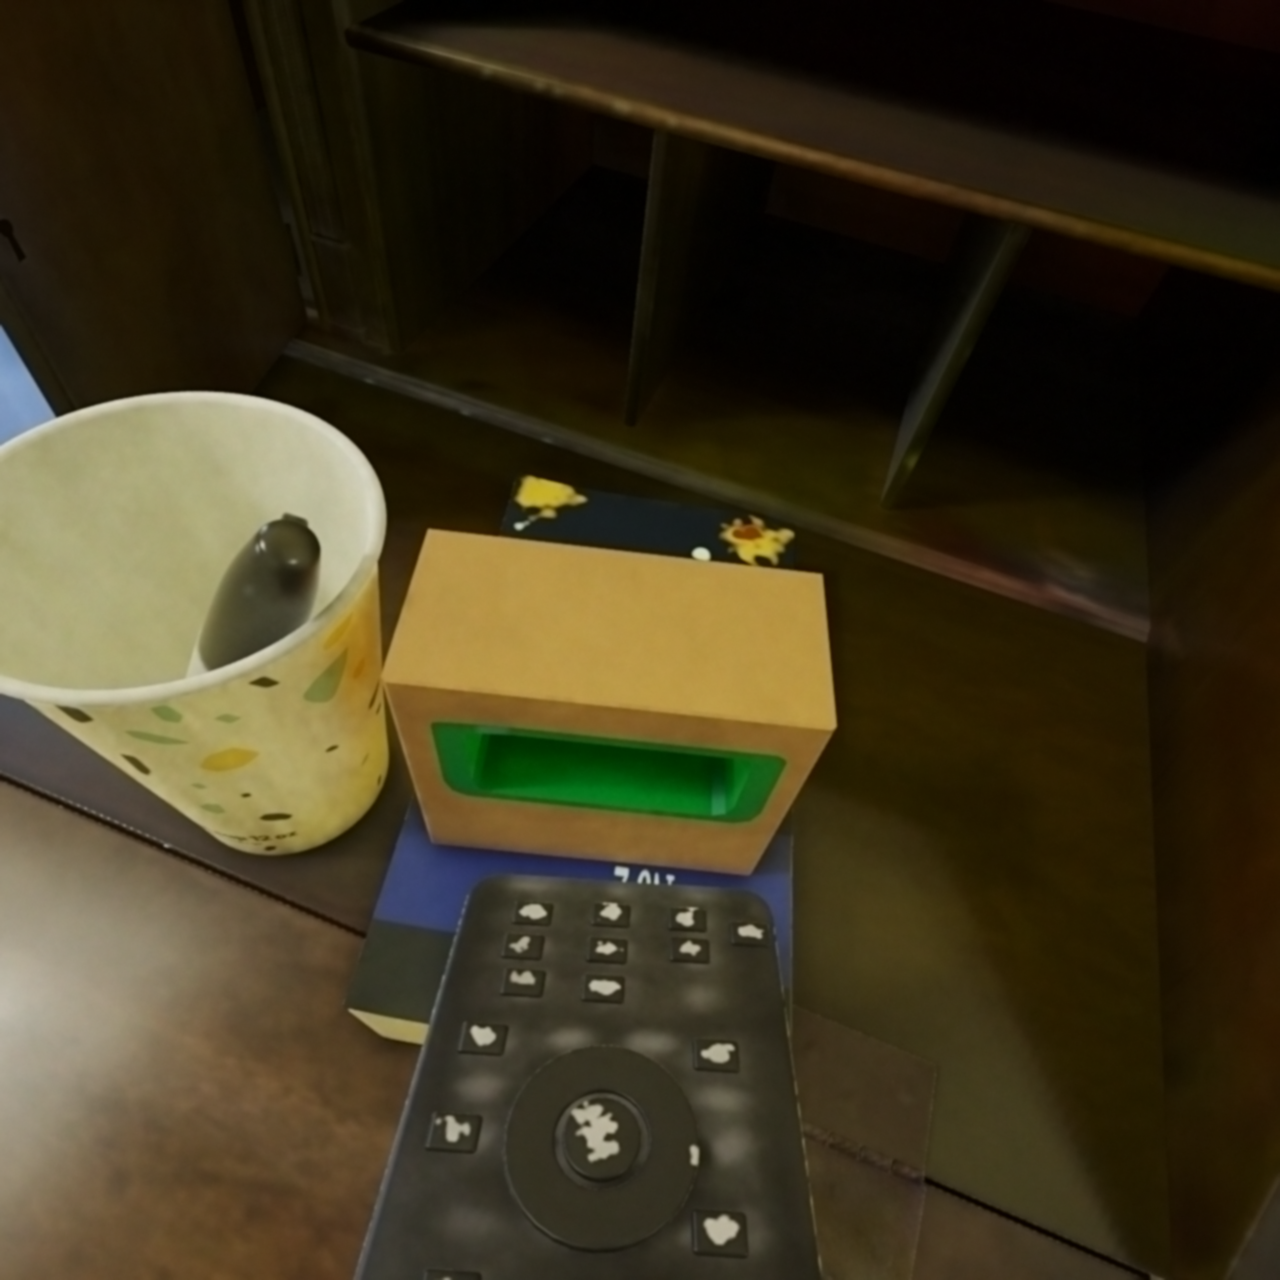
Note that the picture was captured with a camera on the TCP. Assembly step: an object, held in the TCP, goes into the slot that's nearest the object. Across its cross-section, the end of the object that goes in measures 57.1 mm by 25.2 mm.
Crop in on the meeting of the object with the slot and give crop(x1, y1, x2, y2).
crop(260, 540, 1000, 1280)
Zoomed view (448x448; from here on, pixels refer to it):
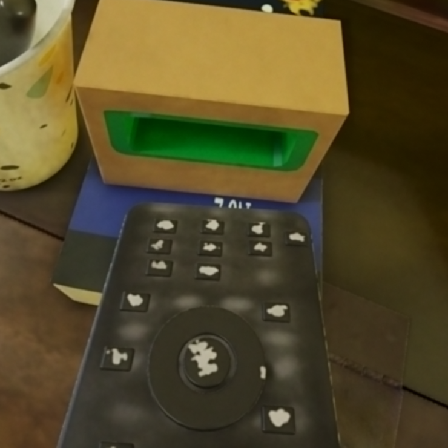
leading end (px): (217, 230)
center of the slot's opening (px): (209, 143)
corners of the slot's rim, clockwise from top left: (123, 114), (299, 133), (284, 167), (129, 151)
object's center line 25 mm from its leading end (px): (212, 300)
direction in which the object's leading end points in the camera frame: [0.04, -0.49, 0.87]
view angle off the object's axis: 49°
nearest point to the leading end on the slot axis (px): (200, 228)
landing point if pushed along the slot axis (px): (224, 144)
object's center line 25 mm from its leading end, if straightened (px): (210, 315)
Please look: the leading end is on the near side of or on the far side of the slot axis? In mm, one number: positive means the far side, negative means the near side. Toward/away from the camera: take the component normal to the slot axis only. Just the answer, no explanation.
0.2
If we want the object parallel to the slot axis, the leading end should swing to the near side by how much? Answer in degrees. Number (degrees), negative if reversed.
24
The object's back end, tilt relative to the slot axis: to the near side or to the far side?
near side
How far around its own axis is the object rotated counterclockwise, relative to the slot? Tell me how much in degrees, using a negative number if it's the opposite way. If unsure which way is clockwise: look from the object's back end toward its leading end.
4
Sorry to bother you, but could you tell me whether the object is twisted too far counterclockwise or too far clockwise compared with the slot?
Counterclockwise
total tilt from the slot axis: 24°
